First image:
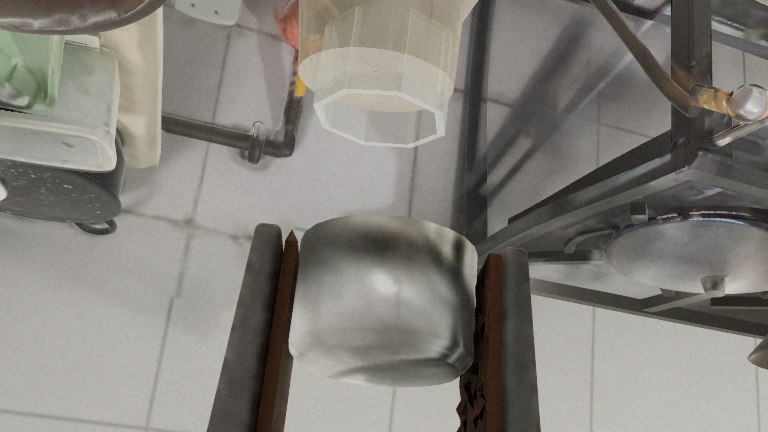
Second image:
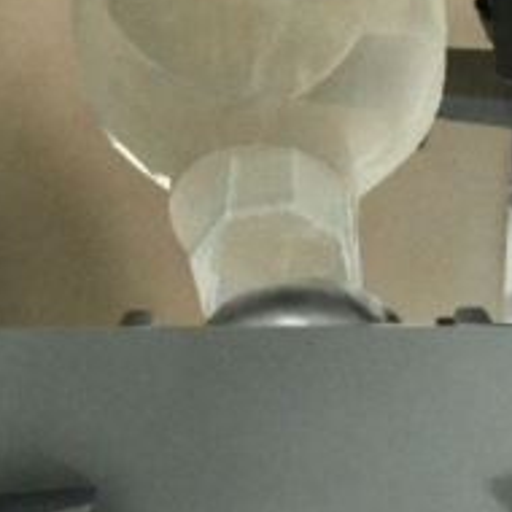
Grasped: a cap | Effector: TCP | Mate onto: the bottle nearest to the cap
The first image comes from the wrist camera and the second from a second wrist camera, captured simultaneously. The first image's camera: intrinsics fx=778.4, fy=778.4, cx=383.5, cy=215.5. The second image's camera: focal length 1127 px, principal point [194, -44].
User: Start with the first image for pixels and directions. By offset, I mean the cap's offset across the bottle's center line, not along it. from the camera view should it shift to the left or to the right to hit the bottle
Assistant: to the left

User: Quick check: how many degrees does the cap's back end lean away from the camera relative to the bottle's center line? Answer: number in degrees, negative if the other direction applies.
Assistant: -6.5

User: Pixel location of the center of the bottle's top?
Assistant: [380, 121]

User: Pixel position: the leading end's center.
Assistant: [388, 252]

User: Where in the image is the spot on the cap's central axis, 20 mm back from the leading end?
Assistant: [378, 368]

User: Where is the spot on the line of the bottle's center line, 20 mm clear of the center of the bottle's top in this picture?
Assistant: [367, 226]

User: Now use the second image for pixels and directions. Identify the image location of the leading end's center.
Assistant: [305, 390]

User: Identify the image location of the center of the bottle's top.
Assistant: [276, 277]

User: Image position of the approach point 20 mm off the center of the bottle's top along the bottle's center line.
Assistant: [273, 369]

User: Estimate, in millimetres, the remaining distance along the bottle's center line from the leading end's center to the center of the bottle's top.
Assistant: 24 mm

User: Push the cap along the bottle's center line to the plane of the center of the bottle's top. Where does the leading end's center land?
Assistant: [304, 276]

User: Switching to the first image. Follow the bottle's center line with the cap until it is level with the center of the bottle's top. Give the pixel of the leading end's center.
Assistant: [403, 123]

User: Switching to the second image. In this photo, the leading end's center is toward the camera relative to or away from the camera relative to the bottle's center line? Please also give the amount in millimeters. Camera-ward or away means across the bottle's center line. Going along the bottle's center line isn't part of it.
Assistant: 0 mm

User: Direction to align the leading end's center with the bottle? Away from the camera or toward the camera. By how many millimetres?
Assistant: 0 mm

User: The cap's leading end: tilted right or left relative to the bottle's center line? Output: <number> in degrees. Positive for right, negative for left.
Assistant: -0.6

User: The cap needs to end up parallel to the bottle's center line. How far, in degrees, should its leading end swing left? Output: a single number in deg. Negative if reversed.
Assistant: -0.6
